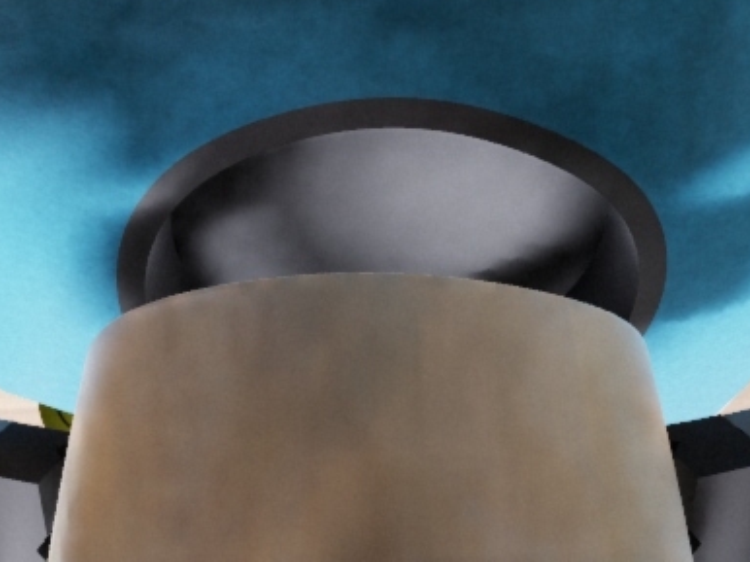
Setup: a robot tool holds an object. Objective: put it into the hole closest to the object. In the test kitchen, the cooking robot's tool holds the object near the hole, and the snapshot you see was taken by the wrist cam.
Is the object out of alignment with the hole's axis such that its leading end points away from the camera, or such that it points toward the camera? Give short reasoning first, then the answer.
If it were straight, the object would be seen about 57° from end-on
It's seen about 69° from end-on
Its tail end leans 69 - 57 = 12° away from the camera, so its leading end points toward the camera
Answer: toward

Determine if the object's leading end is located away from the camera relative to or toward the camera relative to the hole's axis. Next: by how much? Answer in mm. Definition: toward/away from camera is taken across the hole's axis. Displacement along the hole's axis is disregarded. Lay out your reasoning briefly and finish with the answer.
Leading end at (366, 411), hole at (392, 327)
Gap along the axis ≈ 16.3 mm
Pushed straight in, it lands at (366, 311)
Its miss has a component of 15.7 px toward the camera
Scale that way ≈ 4.55 px/mm
Offset = 15.7 / 4.55 = 3.5 mm
Answer: 3.5 mm toward
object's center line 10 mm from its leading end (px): (368, 488)
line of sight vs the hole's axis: 51°
